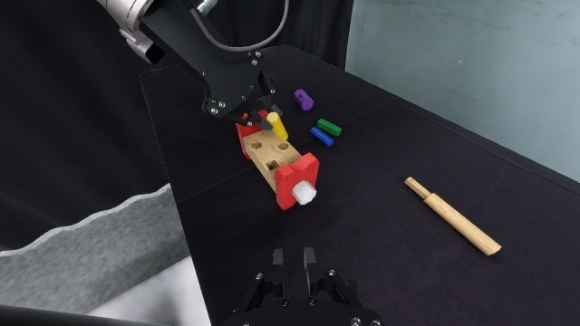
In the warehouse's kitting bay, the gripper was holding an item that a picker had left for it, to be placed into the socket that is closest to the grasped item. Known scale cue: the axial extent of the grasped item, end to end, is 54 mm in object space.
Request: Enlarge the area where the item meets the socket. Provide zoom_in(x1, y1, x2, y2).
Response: zoom_in(220, 60, 320, 160)
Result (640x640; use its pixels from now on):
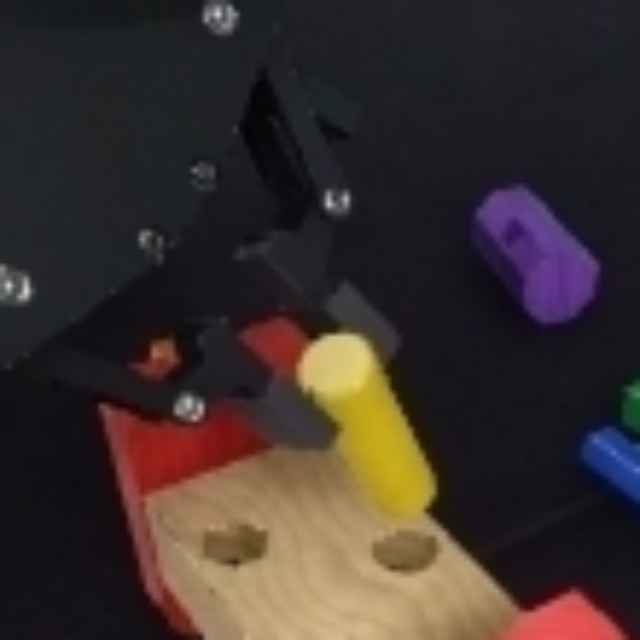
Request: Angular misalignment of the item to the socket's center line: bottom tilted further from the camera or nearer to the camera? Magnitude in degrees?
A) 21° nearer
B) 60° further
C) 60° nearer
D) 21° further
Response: D
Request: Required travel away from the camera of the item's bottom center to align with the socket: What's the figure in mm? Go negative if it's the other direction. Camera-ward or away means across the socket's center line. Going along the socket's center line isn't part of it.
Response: -3.1
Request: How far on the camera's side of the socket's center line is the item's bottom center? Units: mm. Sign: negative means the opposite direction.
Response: -3.1
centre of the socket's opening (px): [405, 550]
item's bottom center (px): [404, 491]
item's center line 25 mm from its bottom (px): [374, 438]
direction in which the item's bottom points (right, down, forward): [0.22, 0.34, 0.91]
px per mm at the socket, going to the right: 4.1
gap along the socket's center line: 16.4 mm
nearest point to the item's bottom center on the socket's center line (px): [404, 500]
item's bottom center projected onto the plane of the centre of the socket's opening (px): [404, 542]
